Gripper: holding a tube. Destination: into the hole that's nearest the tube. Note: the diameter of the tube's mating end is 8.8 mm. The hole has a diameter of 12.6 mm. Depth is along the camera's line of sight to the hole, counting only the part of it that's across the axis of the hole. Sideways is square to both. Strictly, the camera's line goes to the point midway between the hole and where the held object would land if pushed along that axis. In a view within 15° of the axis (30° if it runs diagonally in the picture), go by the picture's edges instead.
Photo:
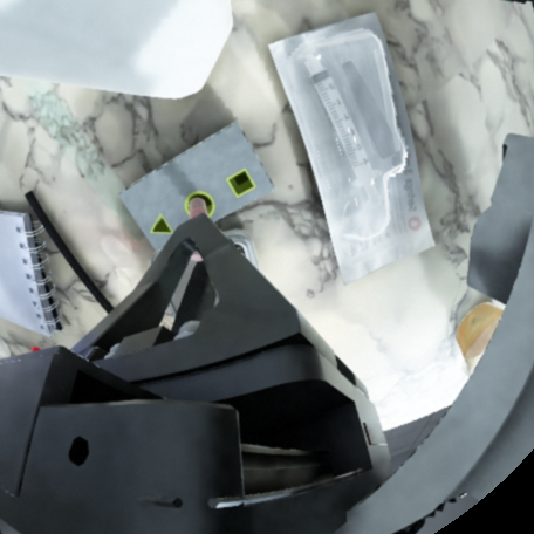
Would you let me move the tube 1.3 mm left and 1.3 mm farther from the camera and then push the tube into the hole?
Not yet. That move goes the wrong way. Tilt the tube's rear end 15.4° left and 8.3° closer to the camera, pivoting on its leading end. Move the tube 1.3 mm right and 1.3 mm farther from the camera. Then slide it straight in.
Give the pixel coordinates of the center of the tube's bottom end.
(197, 204)
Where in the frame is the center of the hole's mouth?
(199, 206)
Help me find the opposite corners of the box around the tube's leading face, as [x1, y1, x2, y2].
[189, 197, 205, 211]
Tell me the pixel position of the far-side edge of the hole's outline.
(194, 216)
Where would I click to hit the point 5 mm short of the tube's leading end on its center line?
(198, 210)
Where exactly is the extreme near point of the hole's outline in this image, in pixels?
(204, 195)
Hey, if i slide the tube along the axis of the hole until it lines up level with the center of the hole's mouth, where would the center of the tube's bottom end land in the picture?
(198, 202)
